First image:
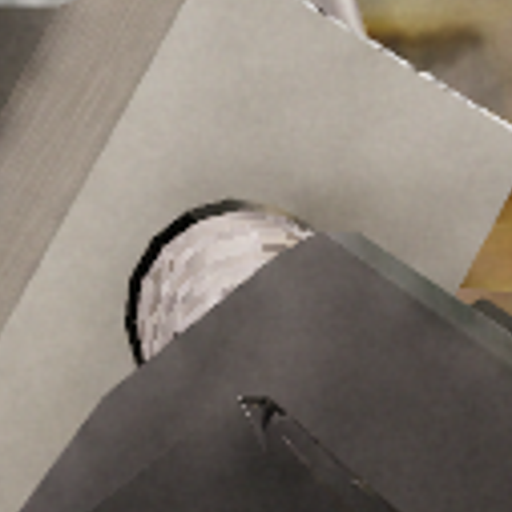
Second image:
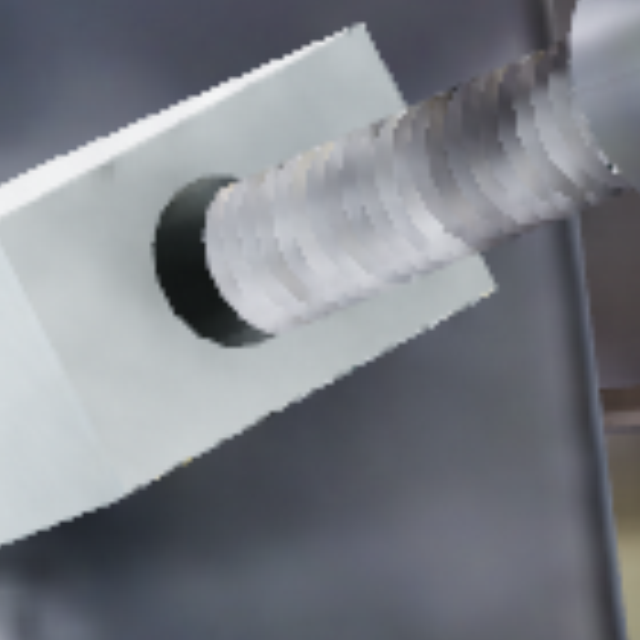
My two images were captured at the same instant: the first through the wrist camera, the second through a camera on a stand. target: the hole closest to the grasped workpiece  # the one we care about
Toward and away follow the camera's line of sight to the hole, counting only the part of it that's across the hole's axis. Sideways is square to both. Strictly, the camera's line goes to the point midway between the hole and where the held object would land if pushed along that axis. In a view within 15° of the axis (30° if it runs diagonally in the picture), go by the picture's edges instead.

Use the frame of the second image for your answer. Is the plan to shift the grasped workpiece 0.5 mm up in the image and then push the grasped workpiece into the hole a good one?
Not yet. Tilt the grasped workpiece's back end 14° toward the camera, pivoting on its leading end. Then make that move, and guide it straight in.
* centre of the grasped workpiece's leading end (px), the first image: [242, 310]
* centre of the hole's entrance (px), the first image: [238, 314]
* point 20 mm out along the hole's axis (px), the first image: [362, 343]
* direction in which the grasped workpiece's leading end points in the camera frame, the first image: [-0.12, -0.29, 0.95]
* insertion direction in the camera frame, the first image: [-0.25, -0.09, 0.96]
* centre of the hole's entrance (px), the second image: [229, 261]
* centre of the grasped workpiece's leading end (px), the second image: [252, 261]
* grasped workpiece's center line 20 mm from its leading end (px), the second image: [479, 164]
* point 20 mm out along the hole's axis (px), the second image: [398, 190]
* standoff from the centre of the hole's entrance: 2.4 mm
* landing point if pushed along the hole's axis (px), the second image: [232, 269]
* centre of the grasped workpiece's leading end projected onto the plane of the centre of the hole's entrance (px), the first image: [230, 307]
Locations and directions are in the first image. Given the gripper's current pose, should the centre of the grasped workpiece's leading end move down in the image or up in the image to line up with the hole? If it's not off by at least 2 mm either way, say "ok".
ok
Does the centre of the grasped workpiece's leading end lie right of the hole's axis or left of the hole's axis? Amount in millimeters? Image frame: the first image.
left, 0.4 mm
